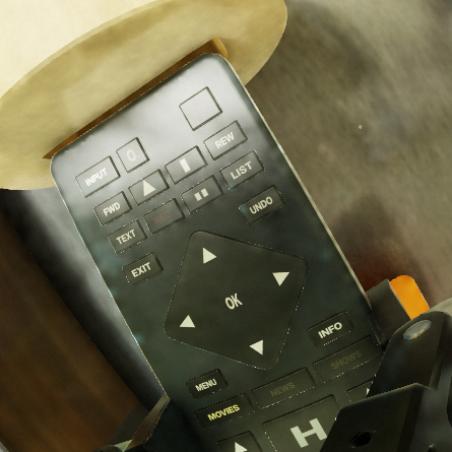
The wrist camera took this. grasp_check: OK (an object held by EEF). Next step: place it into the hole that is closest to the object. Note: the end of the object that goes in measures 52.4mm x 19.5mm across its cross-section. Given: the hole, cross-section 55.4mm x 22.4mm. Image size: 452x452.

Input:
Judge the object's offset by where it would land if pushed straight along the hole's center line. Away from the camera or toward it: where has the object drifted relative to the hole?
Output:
Toward it

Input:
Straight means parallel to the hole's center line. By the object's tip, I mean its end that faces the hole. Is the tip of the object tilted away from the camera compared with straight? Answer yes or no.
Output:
no
